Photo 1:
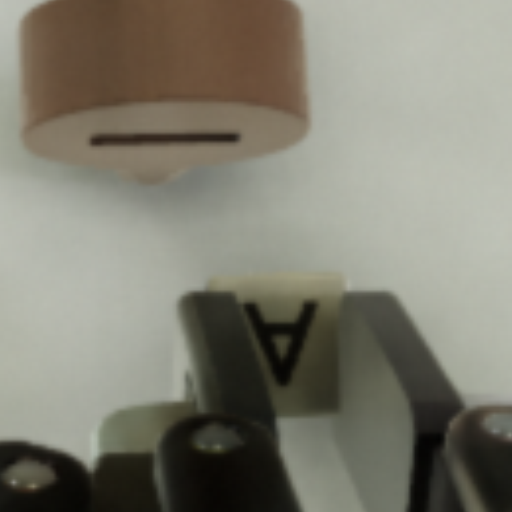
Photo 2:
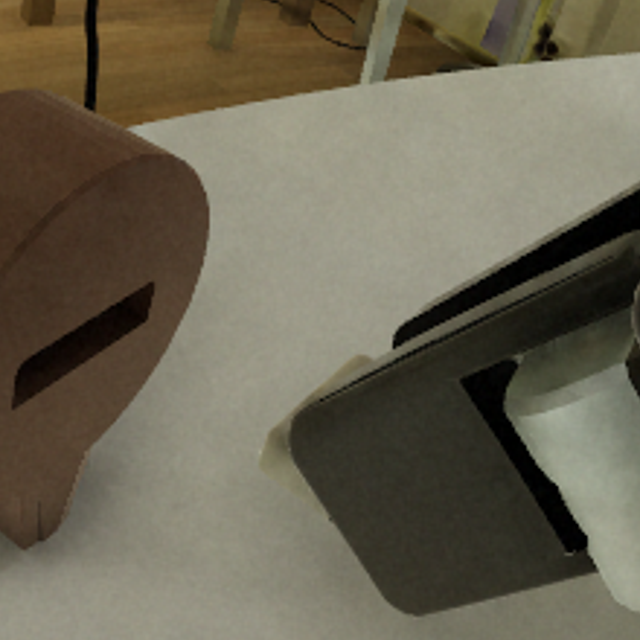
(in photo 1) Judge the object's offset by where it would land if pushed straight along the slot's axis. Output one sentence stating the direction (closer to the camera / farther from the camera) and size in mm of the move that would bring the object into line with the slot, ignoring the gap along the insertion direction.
Move it 5.7 mm closer to the camera.

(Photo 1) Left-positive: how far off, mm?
-14.0 mm

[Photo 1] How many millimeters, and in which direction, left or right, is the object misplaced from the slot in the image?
14.0 mm, right
